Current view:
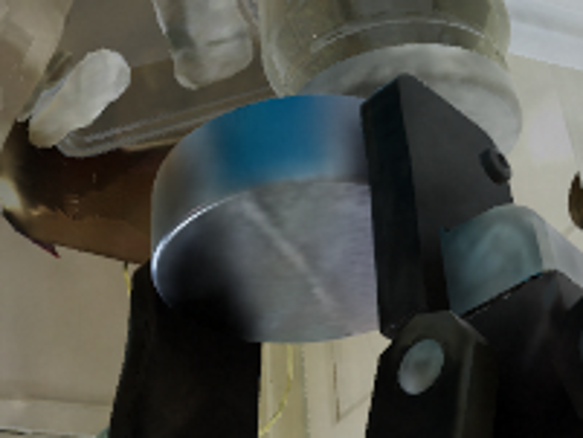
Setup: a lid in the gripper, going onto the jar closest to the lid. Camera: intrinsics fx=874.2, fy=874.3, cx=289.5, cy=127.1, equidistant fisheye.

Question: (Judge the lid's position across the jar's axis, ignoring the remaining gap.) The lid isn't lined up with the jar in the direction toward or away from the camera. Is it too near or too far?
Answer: Too near

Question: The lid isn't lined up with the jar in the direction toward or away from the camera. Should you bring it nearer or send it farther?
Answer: Farther

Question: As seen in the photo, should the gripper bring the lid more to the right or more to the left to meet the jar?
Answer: It should bring it more to the right.

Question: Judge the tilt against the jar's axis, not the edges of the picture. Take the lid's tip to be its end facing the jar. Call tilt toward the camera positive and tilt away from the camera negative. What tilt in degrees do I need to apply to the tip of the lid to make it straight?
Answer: +7°

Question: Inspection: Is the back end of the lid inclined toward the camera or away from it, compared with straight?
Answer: The back end is inclined 7° toward the camera.
